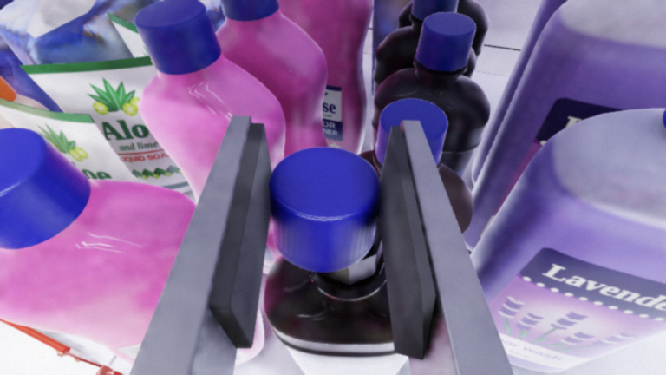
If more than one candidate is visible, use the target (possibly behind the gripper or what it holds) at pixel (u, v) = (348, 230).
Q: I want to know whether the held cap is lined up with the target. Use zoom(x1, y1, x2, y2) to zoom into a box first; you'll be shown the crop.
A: zoom(180, 135, 420, 375)
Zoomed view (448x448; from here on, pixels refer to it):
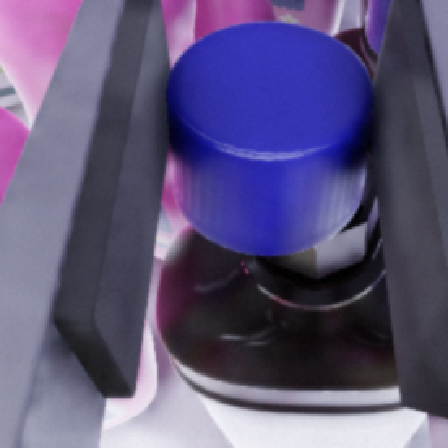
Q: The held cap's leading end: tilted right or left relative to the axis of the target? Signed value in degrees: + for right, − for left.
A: -5.0
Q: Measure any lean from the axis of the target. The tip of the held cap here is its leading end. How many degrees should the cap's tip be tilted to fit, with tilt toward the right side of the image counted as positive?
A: 5.0°
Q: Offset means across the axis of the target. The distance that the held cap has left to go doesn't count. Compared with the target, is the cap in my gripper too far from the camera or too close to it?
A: It's too close to the camera.
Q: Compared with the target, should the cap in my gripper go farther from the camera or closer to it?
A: It should go farther from the camera.
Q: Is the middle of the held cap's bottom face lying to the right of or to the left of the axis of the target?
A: left
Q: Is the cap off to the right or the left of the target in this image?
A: The left
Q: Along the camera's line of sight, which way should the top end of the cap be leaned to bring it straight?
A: Toward the camera
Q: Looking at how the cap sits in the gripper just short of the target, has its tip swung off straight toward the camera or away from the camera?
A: Its tip has swung 7.9° toward the camera.
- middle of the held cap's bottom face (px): [268, 174]
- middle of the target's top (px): [314, 177]
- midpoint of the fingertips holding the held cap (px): [271, 43]
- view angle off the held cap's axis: 39.8°
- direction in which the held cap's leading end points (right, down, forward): [-0.04, 0.73, 0.68]
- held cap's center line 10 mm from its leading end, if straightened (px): [263, 135]
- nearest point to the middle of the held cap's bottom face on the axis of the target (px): [313, 142]
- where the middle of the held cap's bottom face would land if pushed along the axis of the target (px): [272, 208]
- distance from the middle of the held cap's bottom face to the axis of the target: 8.9 mm
